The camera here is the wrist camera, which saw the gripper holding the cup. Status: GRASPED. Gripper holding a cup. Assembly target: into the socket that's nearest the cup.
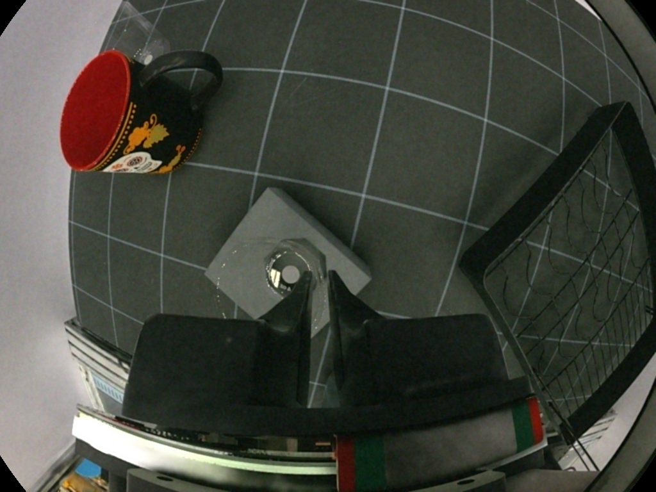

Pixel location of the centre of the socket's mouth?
(295, 269)

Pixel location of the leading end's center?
(292, 273)

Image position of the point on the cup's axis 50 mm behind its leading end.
(276, 287)

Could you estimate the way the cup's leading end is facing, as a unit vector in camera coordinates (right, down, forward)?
[0.07, -0.07, 0.99]

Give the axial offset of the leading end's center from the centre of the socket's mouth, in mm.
5.9 mm

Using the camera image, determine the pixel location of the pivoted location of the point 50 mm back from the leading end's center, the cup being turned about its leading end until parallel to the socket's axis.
(275, 296)

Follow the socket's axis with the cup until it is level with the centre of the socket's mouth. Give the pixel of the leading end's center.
(294, 271)

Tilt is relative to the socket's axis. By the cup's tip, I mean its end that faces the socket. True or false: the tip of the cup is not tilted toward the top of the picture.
True

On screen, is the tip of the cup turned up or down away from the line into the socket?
down

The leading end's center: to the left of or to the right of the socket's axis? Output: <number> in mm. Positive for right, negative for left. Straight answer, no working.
-0.8

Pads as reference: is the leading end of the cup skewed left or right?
right
